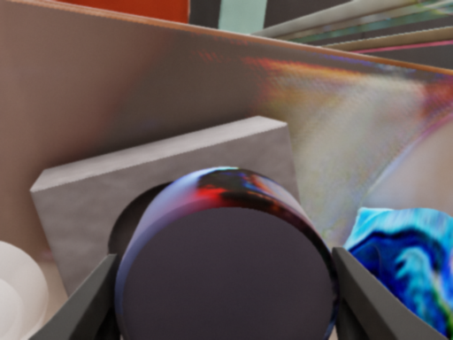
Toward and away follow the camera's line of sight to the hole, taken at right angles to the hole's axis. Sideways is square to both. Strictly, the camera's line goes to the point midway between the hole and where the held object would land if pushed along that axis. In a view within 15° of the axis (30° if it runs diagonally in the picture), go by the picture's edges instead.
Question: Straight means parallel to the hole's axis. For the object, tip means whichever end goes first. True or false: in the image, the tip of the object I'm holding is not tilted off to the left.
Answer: True

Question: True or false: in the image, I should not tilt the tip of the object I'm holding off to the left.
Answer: False

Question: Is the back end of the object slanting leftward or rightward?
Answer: It slants leftward.

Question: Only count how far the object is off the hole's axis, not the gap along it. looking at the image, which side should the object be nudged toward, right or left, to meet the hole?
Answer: left

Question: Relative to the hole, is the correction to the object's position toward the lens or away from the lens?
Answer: Away from the lens
